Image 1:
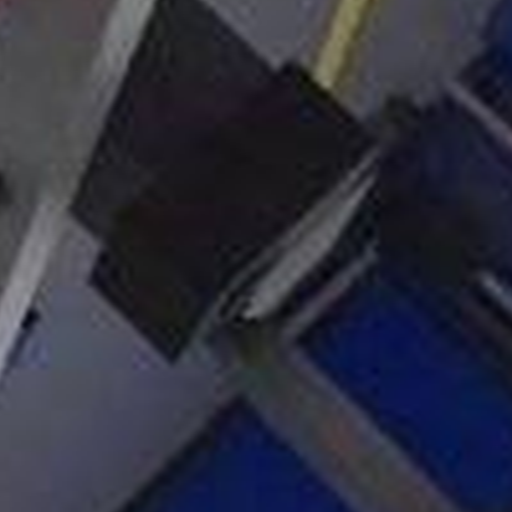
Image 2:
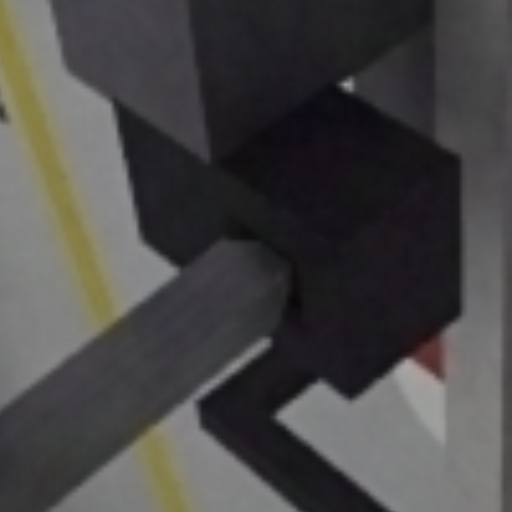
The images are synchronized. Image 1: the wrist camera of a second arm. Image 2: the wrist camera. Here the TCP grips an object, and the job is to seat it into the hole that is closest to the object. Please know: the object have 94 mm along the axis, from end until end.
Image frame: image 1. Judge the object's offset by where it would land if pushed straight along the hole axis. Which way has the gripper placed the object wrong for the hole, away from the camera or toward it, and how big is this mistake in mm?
Away from the camera, 4.5 mm.

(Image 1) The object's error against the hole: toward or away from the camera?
Away

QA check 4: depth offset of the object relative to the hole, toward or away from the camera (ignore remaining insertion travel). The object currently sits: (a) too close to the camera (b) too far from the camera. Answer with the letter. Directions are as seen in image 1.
b

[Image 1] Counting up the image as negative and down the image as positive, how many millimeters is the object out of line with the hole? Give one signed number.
+8.2 mm
